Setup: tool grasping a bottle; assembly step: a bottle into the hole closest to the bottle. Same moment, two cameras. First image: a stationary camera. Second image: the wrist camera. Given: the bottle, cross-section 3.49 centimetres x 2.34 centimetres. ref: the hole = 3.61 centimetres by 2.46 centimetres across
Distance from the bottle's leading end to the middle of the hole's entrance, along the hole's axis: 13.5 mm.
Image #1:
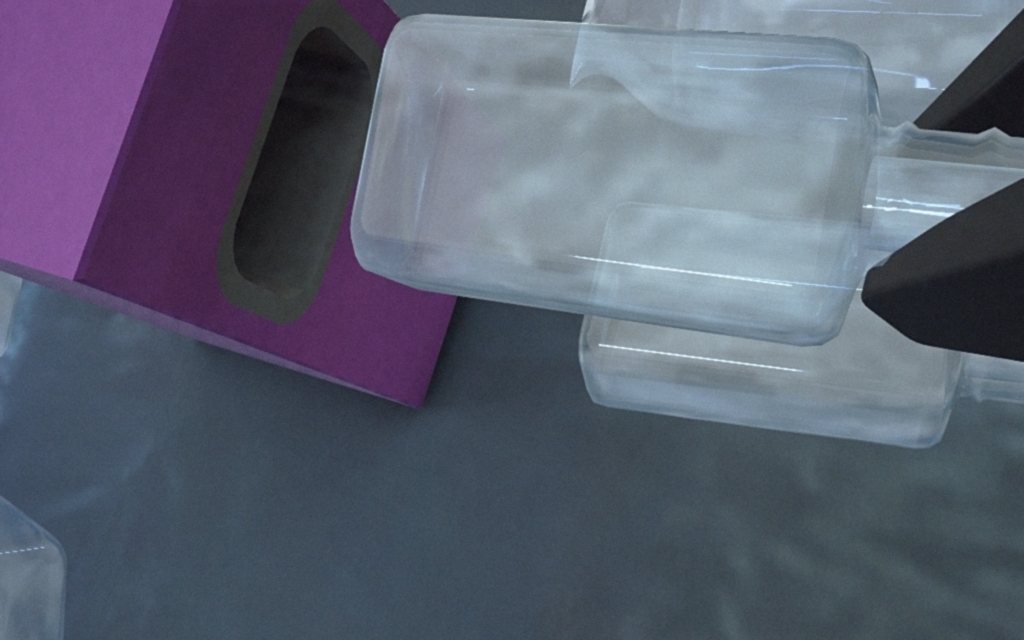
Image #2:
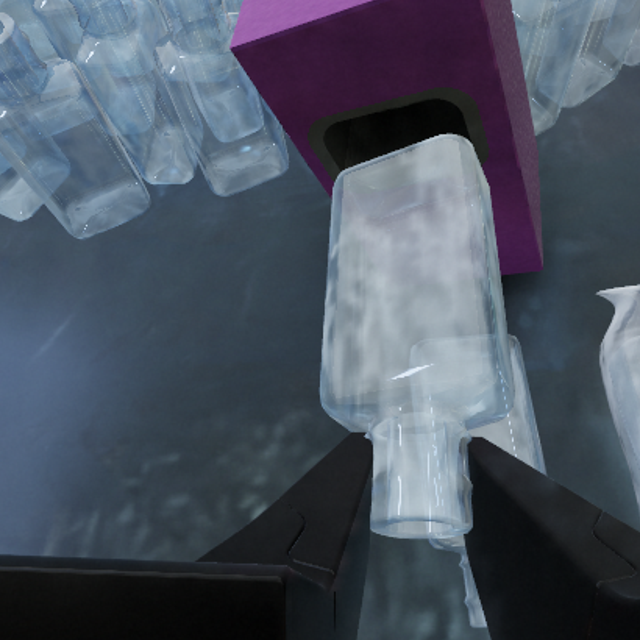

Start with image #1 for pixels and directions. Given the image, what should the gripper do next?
Swing the bottle's rear end 7 deg down in the image and 2 deg away from the camera, pivoting on its leading end. Roll it 4 deg clockwise, as seen from its rear end. Move the bottle 5 mm down in the image. Then slide it straight in.
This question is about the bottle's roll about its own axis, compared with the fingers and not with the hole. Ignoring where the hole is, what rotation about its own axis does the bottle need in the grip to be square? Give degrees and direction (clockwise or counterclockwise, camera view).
27° clockwise
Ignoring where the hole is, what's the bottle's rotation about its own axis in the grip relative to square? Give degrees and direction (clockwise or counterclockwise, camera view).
27° counterclockwise
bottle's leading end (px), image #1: [398, 152]
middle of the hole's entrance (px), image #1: [307, 166]
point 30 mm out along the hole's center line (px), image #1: [502, 215]
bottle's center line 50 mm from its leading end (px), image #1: [765, 191]
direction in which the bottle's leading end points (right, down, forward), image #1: [-0.92, -0.14, 0.37]
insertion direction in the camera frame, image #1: [-0.91, -0.25, 0.33]
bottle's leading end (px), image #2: [409, 181]
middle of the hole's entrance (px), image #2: [397, 146]
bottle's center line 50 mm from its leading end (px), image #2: [415, 365]
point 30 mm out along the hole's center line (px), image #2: [388, 244]
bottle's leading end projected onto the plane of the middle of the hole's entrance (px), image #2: [413, 139]
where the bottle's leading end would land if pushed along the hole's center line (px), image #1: [313, 132]
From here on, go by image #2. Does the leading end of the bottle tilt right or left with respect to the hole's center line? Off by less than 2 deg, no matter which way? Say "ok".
left
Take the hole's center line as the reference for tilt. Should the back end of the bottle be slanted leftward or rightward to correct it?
It should be slanted leftward.
